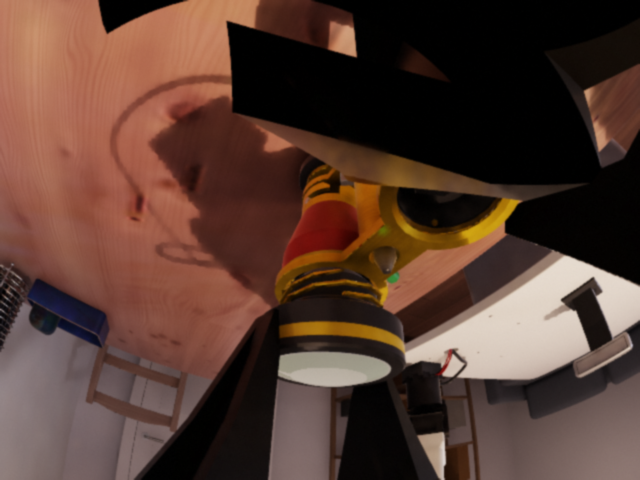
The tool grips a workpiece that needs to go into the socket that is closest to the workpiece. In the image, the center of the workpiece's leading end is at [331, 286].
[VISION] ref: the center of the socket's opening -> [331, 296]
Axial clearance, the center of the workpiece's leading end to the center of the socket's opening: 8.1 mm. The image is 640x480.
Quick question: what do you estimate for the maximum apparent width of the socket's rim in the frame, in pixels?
92 px

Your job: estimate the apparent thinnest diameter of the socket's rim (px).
47 px

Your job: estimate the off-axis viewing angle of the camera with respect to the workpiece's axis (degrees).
57°

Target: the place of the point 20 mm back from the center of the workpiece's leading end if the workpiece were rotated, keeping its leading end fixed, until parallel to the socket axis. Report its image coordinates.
[331, 332]

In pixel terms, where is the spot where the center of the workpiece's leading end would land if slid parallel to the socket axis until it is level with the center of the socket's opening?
[332, 270]

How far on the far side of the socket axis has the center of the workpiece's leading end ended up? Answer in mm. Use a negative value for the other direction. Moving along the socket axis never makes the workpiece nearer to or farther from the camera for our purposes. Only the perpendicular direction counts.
-21.1
